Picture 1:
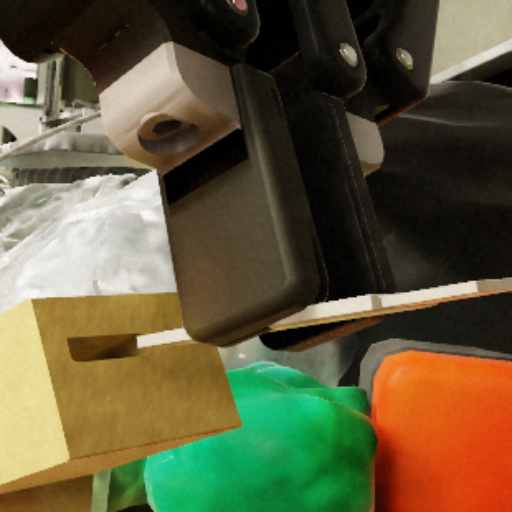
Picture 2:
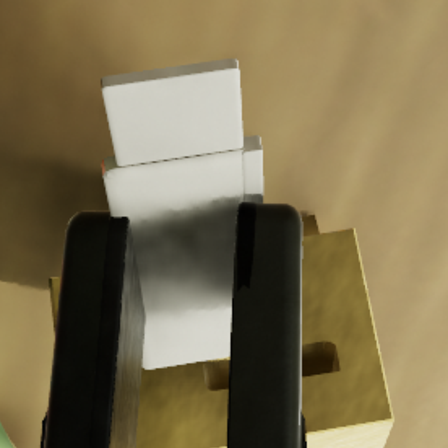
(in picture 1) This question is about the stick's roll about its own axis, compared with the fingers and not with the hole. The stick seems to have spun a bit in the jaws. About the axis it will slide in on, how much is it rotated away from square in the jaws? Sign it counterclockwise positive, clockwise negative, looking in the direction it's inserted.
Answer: 11°

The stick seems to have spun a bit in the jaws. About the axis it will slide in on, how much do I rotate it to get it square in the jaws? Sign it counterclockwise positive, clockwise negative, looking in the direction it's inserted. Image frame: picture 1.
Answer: -11°

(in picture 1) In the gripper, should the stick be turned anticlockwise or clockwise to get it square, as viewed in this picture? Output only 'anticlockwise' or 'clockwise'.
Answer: clockwise

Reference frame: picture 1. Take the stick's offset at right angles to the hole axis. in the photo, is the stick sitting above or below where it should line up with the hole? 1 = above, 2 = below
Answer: 2

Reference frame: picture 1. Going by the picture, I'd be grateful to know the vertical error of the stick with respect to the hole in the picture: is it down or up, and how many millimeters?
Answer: Down, 3.3 mm

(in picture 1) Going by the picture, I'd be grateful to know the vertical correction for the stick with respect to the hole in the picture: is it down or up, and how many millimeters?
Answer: Up, 3.3 mm

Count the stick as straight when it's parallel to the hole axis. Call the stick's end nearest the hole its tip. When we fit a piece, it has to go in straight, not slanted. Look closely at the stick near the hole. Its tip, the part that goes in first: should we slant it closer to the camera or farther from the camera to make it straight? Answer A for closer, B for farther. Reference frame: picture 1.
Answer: A

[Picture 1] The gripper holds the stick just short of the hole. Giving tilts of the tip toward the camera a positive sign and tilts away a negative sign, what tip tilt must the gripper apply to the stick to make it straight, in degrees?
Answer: +5°

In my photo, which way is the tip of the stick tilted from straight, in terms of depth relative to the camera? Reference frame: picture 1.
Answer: Away from the camera

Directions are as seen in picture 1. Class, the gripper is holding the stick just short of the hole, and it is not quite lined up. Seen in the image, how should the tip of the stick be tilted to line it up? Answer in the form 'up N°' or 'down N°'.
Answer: down 10°

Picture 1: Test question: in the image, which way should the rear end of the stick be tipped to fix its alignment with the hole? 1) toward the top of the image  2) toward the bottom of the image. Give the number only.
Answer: 1

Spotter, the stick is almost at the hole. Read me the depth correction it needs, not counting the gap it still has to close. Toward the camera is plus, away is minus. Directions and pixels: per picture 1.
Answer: +7.8 mm

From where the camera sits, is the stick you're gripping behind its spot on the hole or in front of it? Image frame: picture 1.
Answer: Behind

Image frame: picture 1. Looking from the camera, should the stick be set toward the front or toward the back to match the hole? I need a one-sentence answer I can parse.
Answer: It should be set toward the front.
